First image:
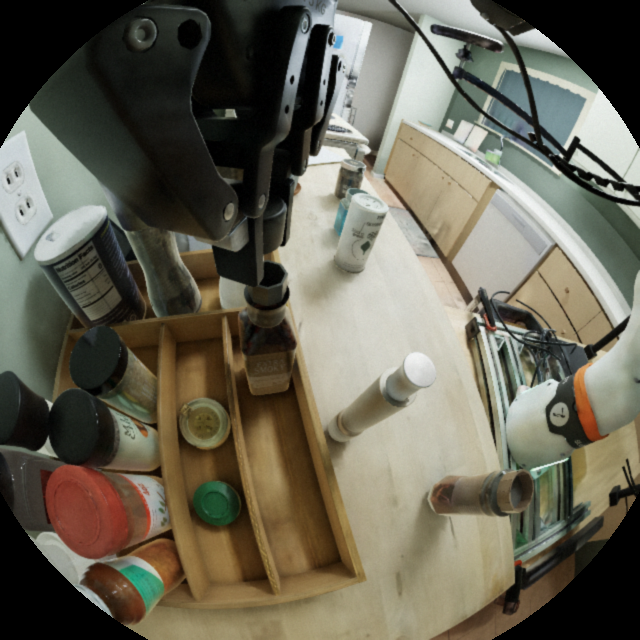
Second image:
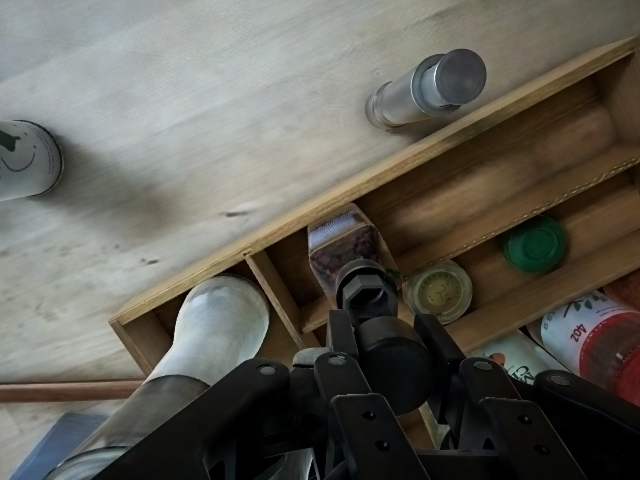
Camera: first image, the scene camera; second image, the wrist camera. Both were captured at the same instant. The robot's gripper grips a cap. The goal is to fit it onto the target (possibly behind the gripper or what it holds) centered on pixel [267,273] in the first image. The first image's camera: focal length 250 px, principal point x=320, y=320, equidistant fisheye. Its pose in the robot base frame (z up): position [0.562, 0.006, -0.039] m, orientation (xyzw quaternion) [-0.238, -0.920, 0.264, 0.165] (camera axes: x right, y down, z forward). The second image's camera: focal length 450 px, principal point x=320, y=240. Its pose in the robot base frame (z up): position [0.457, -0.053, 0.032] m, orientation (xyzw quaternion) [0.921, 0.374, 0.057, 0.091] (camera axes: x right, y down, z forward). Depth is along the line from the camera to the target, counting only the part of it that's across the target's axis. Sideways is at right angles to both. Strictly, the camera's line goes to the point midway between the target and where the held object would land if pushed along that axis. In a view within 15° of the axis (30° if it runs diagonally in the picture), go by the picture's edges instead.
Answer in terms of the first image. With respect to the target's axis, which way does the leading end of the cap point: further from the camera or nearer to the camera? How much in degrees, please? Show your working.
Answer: If it were straight, the cap would be seen about 53° from end-on
It's seen about 53° from end-on
Its back end leans 53 - 53 = 0°
Answer: 0°
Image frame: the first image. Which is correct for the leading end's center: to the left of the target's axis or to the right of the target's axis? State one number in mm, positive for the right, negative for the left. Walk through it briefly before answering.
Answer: Leading end at x=254, y=237, target at x=267, y=273
Gap along the axis ≈ 22.7 mm
Pushed straight on, it lands at x=255, y=271
Its miss has a component of 12.4 px to the left
Scale that way ≈ 1.86 px/mm
Offset = 12.4 / 1.86 = 6.7 mm
Answer: -6.7
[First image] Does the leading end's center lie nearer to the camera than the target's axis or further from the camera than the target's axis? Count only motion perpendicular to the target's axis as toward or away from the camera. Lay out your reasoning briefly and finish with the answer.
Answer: The first image: leading end at x=254, y=237, target at x=267, y=273
The second image: leading end at x=383, y=352, target at x=371, y=310
Let g be the gap along the axis, d the offset away from the first image's camera, and s the offset to the right in the first image
s ≈ -6.7 mm
In the first image it looks 17.1 mm out along the axis: 0.71 g + 0.71 d + 0.02 s = 17.1
In the second image it looks -1.7 mm across the axis (right is positive): -1.0 d = -1.7
Solving: g = 22.6 mm, d = 1.7 mm
Answer: Further
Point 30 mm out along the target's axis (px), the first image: x=269, y=227
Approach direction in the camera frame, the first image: [-0.18, 0.56, 0.81]
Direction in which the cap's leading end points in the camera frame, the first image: [-0.16, 0.56, 0.81]
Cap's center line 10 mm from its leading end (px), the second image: x=389, y=366
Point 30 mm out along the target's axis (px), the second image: x=385, y=343
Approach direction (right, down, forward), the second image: [-0.04, -0.21, 0.98]
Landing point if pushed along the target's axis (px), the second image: x=373, y=326
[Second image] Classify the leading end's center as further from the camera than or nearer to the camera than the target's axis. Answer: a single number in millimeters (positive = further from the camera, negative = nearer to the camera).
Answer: 6.7
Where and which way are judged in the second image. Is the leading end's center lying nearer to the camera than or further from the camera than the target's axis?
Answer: Further
